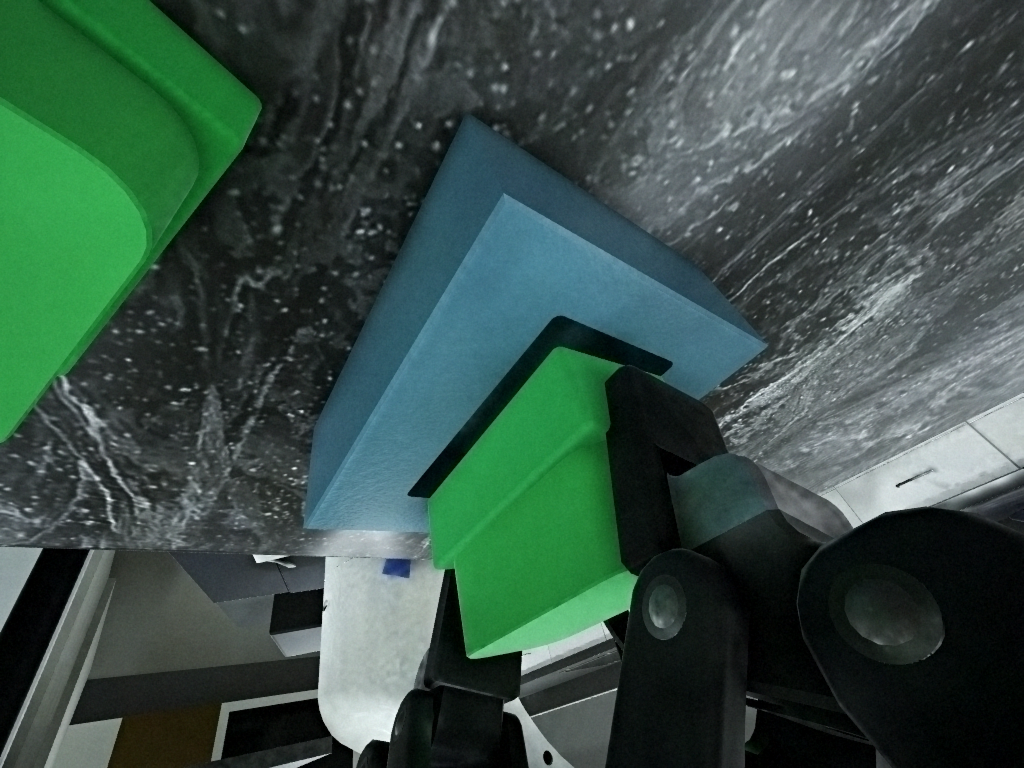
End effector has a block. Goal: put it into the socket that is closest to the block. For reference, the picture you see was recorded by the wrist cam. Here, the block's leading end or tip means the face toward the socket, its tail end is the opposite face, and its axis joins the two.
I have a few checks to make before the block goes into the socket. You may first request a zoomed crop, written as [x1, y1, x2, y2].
[260, 250, 700, 690]
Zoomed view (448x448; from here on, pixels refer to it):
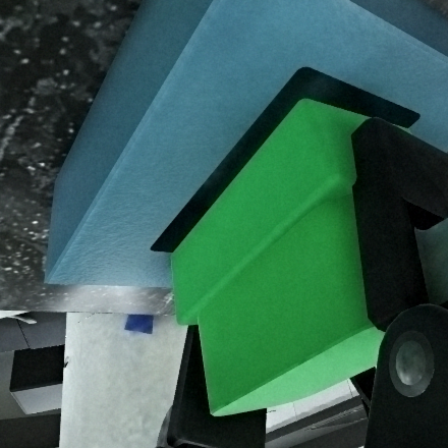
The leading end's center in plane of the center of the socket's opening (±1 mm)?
yes
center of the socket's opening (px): (273, 189)
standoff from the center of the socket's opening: 0.7 mm
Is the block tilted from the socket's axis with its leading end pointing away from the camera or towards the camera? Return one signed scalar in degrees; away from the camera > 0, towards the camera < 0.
-1
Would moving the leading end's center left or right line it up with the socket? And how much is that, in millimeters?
0.4 mm left
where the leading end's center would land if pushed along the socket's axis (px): (277, 196)
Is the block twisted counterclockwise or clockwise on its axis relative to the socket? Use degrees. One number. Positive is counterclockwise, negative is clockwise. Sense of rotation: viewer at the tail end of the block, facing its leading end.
3
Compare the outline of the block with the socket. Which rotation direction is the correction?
Clockwise
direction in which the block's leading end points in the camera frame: [-0.22, -0.75, 0.62]
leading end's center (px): (277, 199)
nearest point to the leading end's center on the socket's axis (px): (274, 191)
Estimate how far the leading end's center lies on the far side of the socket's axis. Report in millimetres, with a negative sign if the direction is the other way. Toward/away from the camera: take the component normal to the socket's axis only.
3.8
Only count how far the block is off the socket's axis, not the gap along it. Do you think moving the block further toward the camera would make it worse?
No
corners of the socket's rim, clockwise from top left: (302, 64), (423, 115), (256, 259), (147, 250)
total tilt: 1 degree
